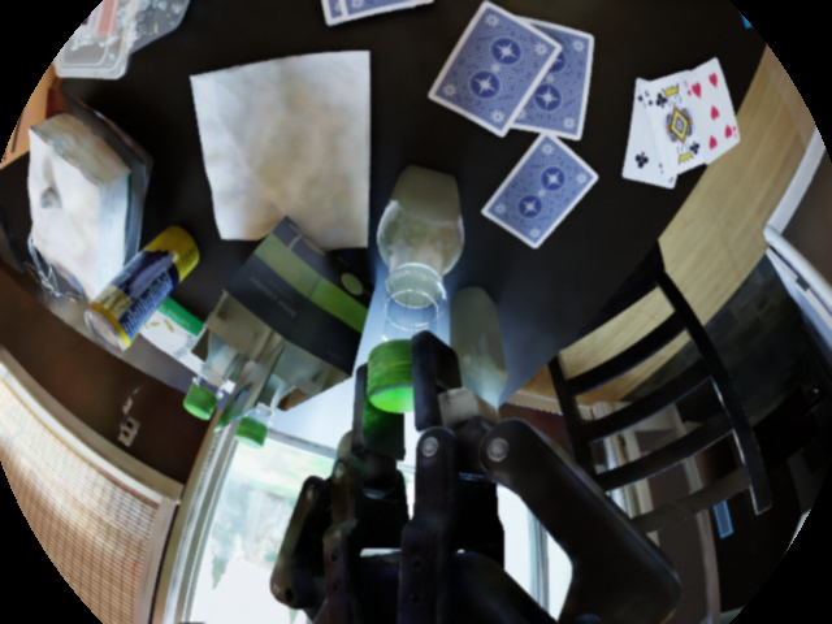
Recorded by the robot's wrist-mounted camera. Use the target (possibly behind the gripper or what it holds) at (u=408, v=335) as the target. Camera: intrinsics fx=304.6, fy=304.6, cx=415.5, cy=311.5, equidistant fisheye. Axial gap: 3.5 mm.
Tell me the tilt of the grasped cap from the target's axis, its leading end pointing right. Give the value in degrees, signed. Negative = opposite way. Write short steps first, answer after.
Leading end at (401, 358)
10 mm back along its center line: (402, 381)
If it were straight, that would be at (398, 379)
The difference has a component of 3.8 px right
At about 2.72 px/mm, that's 3.8 / 2.72 = 1.4 mm
Its rear end leans asin(1.4 / 10) = 8° that way, so its leading end points left
=> -8
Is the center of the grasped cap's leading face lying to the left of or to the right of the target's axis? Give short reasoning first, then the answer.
Leading end at (401, 358), target at (408, 335)
Gap along the axis ≈ 3.5 mm
Pushed straight on, it lands at (402, 352)
Its miss has a component of 4.2 px left
Scale that way ≈ 2.61 px/mm
Offset = 4.2 / 2.61 = 1.6 mm
=> left
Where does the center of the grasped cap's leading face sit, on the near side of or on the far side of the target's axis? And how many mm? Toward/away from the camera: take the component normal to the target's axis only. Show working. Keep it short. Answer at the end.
Leading end at (401, 358), target at (408, 335)
Gap along the axis ≈ 3.5 mm
Pushed straight on, it lands at (402, 352)
Its miss has a component of 17.1 px to the far side
Scale that way ≈ 1.72 px/mm
Offset = 17.1 / 1.72 = 9.9 mm
=> far side, 9.9 mm
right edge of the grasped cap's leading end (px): (434, 359)
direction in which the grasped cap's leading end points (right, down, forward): [-0.06, -0.72, 0.69]
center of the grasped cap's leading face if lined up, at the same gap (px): (407, 342)
